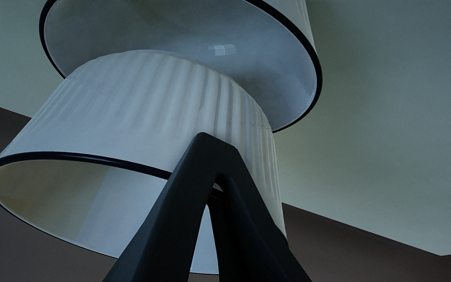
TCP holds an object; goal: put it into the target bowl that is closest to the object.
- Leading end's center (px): x=174, y=104
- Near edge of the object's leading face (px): x=186, y=54
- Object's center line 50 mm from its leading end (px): x=143, y=210
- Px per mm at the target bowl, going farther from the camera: 1.3
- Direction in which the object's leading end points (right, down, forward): [0.18, -0.85, 0.49]
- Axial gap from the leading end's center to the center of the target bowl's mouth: 3.4 mm
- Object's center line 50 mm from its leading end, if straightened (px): x=147, y=214
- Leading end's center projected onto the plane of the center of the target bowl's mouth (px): x=176, y=97
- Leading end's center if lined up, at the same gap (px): x=179, y=84
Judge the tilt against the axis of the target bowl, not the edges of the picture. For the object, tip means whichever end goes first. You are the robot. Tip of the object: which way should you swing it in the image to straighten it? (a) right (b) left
b
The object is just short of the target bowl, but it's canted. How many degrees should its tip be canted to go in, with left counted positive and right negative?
+2°
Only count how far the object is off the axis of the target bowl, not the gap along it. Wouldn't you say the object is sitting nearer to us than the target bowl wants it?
No
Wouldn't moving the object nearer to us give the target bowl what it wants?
Yes
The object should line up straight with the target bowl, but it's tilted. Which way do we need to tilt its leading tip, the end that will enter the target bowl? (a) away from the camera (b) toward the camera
b
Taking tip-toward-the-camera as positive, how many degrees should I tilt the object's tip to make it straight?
4 degrees
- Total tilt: 4°
